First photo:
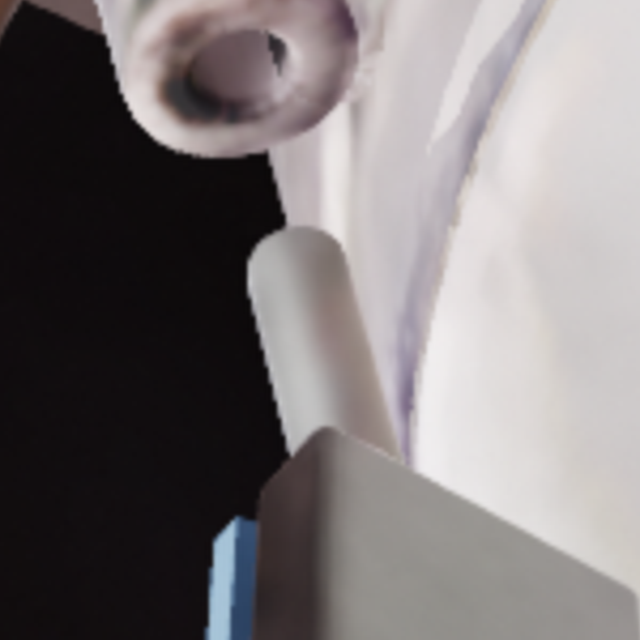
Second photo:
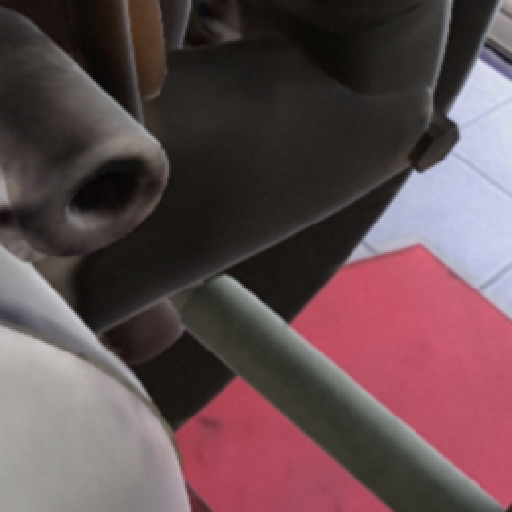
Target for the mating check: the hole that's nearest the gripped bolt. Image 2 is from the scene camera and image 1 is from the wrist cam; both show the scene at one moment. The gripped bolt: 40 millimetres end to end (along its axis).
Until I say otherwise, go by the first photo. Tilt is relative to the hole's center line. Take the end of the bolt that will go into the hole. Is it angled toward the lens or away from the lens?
Away from the lens

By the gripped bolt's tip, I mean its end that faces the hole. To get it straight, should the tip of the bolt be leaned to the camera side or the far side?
Lean it 7° to the camera side.
